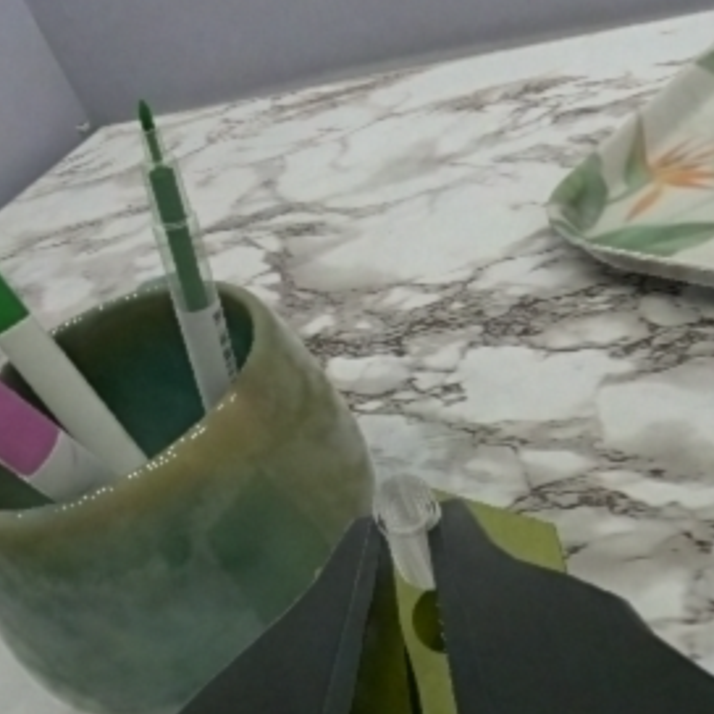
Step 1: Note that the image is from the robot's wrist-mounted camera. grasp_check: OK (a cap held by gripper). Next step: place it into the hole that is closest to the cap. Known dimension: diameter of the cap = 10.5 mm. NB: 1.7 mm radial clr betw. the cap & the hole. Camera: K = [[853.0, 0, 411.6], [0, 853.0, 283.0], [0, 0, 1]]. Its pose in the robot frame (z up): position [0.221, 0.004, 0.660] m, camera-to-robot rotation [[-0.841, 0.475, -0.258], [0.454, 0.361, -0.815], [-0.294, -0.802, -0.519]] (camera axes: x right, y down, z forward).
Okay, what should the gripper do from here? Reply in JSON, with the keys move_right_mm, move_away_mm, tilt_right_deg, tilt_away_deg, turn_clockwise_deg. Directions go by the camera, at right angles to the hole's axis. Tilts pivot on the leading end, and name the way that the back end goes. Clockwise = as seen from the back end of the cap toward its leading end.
{"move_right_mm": 0.3, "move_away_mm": -1.7, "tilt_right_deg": 1, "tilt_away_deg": 13, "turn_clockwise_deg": 0}
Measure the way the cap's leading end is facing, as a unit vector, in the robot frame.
[-0.08, -0.51, -0.86]
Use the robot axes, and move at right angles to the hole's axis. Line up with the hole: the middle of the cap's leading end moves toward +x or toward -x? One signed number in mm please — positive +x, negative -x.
0.2
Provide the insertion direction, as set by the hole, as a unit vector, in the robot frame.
[0.00, -0.31, -0.95]
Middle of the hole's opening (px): (446, 617)
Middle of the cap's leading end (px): (426, 559)
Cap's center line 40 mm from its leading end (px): (404, 506)
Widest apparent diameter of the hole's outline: 71 px
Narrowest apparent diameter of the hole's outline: 68 px
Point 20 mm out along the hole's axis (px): (434, 577)
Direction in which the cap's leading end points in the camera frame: [0.09, 0.47, 0.88]
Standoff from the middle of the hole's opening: 24.8 mm
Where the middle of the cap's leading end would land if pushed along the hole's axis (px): (442, 609)
